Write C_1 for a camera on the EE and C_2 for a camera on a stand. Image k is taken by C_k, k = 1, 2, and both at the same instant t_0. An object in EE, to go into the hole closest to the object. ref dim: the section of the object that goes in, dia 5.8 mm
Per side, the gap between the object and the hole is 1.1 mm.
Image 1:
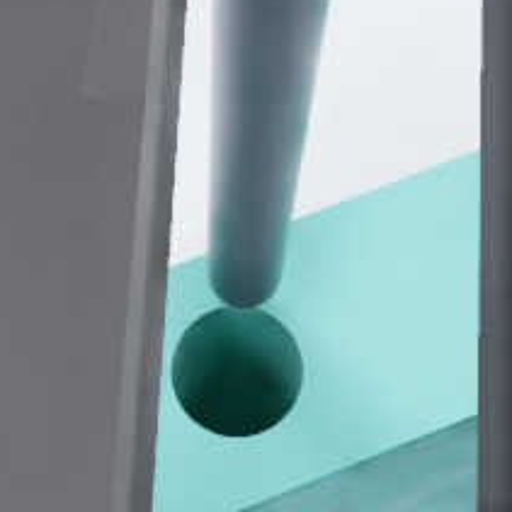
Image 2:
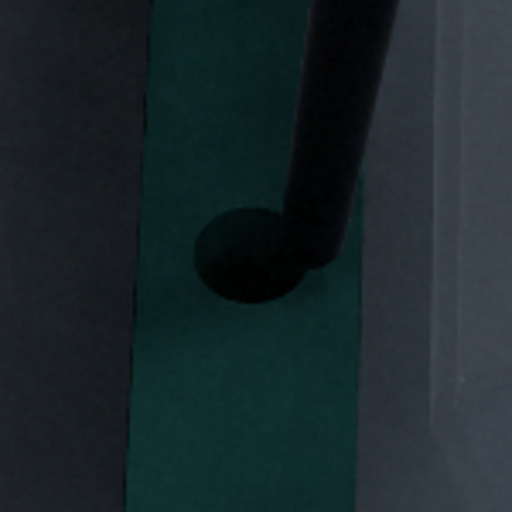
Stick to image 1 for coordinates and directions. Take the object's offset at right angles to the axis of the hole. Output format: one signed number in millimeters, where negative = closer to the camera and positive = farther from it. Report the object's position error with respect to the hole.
4.4

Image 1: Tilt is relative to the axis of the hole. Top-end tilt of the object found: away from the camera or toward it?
The top end is tilted 5° away from the camera.

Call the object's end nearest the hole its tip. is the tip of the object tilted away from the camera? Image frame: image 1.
no
